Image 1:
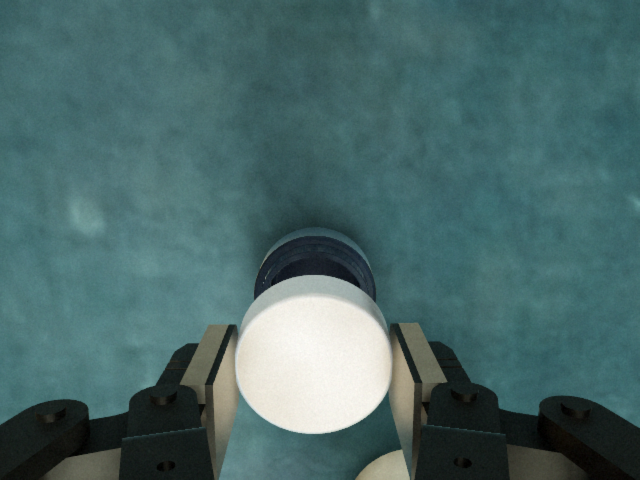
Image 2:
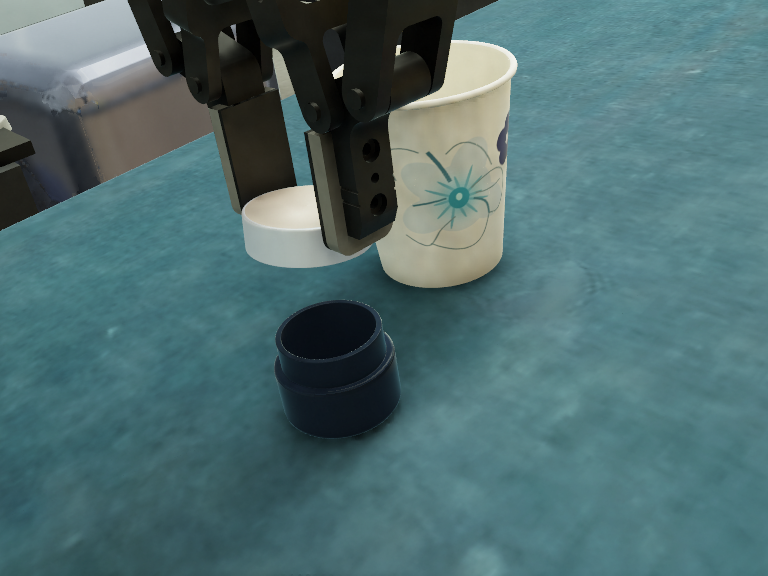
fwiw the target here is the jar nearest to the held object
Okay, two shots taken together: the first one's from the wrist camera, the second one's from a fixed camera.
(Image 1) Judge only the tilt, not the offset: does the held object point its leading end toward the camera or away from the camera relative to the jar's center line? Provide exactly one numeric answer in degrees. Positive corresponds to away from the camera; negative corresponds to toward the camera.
-9
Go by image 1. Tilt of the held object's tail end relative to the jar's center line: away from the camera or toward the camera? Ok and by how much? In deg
away, 9°
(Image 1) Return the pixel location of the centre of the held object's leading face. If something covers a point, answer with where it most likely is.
(313, 343)
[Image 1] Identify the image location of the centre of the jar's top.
(314, 306)
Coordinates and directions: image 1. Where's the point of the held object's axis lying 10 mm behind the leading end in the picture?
(314, 363)
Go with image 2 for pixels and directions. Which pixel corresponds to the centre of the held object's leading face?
(309, 242)
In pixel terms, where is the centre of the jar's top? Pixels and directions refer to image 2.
(328, 329)
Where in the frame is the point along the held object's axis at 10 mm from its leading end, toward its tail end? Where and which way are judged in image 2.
(307, 212)
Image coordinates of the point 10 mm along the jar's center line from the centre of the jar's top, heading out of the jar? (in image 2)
(323, 304)
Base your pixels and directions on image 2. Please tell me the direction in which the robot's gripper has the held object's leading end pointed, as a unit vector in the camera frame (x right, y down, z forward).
[0.04, 0.90, 0.43]
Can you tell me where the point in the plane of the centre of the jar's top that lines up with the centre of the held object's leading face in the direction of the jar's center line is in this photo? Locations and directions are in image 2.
(328, 328)
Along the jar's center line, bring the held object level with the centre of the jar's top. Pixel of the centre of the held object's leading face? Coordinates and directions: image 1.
(315, 306)
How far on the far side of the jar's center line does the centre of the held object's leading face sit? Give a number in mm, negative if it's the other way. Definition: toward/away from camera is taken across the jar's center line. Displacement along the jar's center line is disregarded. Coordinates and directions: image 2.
0.4
